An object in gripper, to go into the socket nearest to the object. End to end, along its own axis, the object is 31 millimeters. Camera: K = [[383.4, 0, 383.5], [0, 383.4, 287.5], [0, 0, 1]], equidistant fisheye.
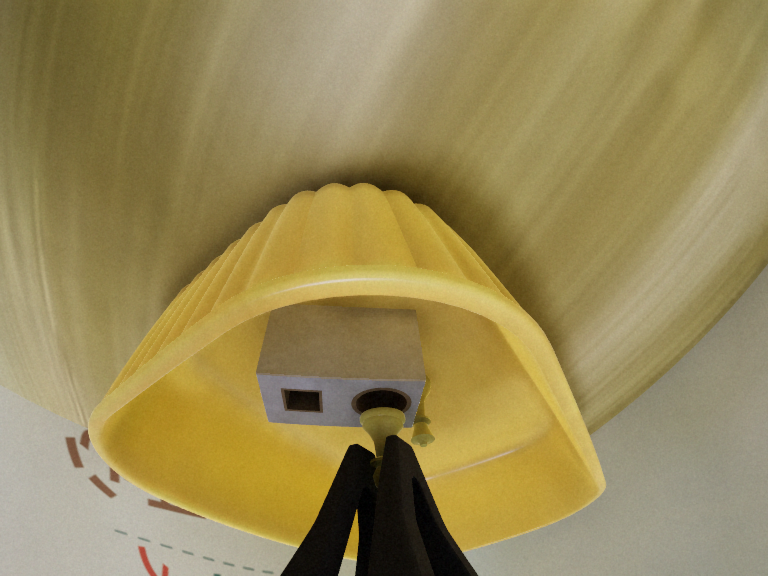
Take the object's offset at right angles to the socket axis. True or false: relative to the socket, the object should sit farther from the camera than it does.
False

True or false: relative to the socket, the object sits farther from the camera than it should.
True

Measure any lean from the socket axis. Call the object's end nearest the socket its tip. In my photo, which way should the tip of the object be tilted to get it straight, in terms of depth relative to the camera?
Away from the camera

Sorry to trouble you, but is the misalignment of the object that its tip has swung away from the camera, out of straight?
No
